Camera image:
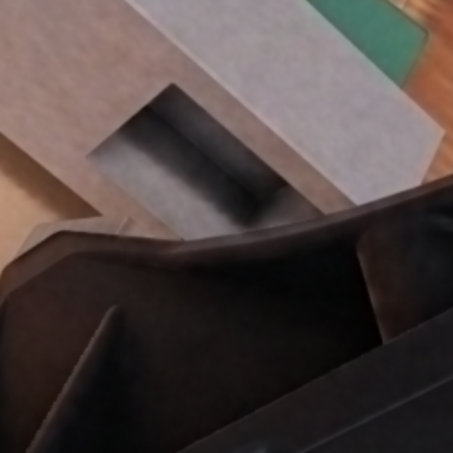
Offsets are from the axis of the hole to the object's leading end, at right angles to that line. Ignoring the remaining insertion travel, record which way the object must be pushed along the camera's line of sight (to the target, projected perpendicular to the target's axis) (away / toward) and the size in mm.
Away, 2.0 mm

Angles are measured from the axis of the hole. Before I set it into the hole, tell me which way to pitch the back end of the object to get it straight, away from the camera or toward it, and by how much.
Toward the camera by 9.2°

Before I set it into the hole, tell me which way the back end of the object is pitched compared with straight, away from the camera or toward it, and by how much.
Away from the camera by 9.2°

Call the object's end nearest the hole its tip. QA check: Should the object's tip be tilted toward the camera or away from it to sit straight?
The tip should be tilted 9.2° away from the camera.

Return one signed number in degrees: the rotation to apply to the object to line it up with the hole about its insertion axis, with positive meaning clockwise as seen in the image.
-11.5

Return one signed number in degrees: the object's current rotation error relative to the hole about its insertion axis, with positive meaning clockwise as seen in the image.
11.5

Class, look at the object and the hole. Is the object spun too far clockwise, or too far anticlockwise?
clockwise
